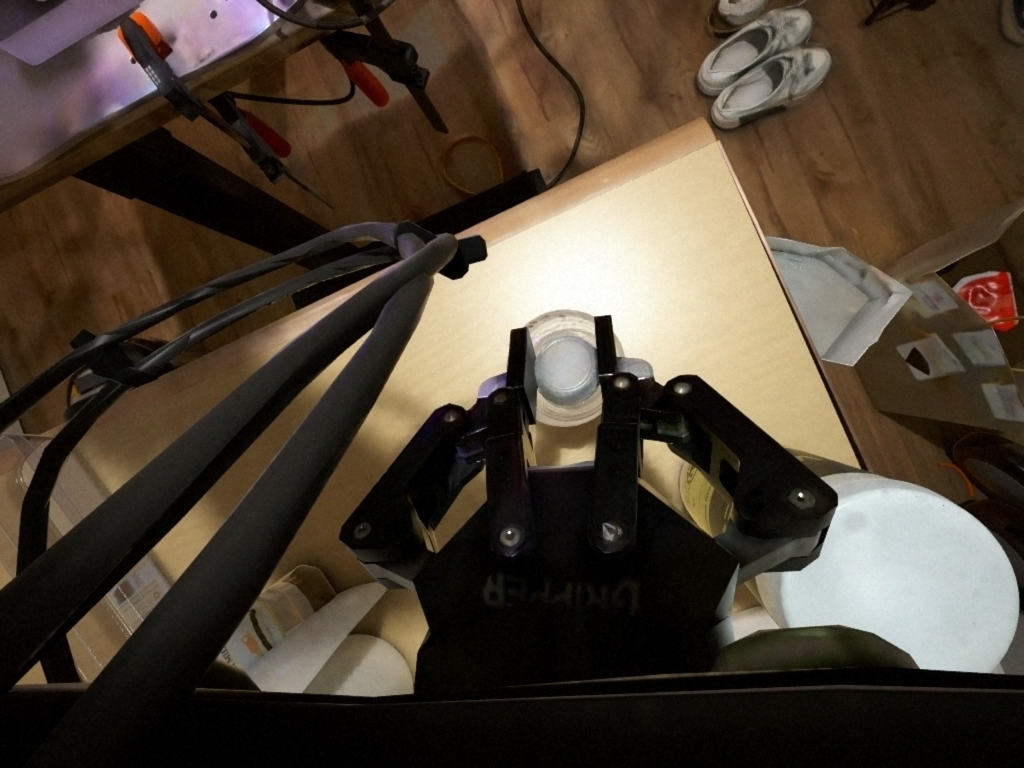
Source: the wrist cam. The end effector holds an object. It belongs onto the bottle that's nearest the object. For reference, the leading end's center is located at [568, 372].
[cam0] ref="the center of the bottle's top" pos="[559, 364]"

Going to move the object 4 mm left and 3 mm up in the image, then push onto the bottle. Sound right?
No. Swing the object's tail end 5° right and 15° down in the image, pivoting on its leading end. Then make that move, and slide it straight on.
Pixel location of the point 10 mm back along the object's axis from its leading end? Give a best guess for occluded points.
[565, 365]
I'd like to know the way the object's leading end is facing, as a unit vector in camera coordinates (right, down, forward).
[0.23, 0.25, 0.94]
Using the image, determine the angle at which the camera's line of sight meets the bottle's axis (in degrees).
3°
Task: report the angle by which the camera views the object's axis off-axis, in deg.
17°
